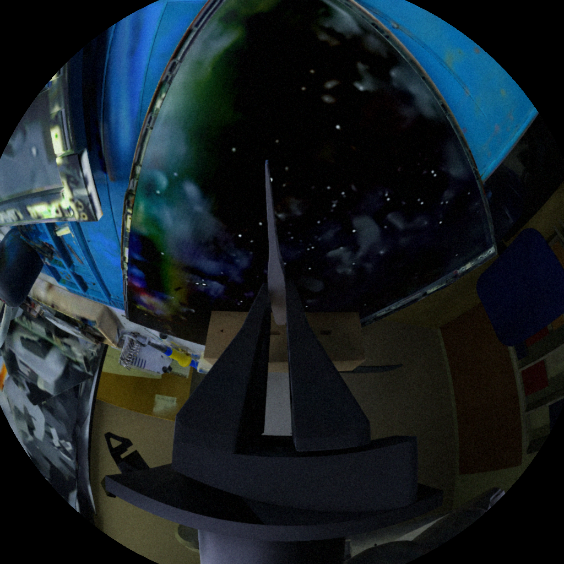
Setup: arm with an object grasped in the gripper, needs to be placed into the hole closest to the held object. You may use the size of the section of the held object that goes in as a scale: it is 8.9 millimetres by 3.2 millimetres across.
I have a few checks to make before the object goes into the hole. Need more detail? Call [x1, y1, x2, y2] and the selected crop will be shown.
[230, 270, 330, 370]
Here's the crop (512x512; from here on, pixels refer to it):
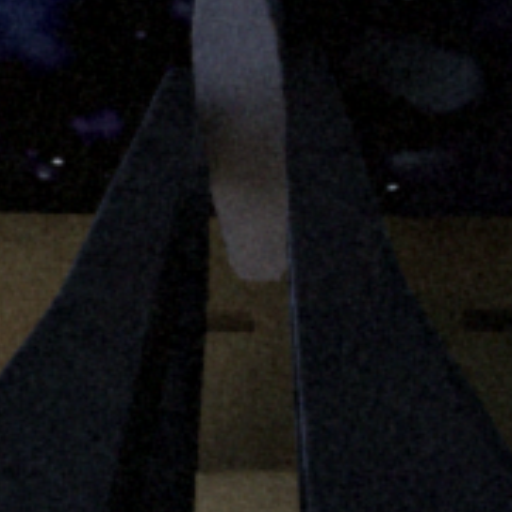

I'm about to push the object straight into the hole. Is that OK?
Not yet. Tilt the object's back end 6° further from the camera, pivoting on its leading end. Shift the object 6.2 mm to the left and 2.7 mm nearer to the camera. Then guide it straight in.
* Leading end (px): [260, 272]
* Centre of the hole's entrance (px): [222, 321]
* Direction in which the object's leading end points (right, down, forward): [0.03, 0.49, 0.87]
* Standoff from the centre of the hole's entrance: 10.5 mm
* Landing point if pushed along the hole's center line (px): [261, 300]
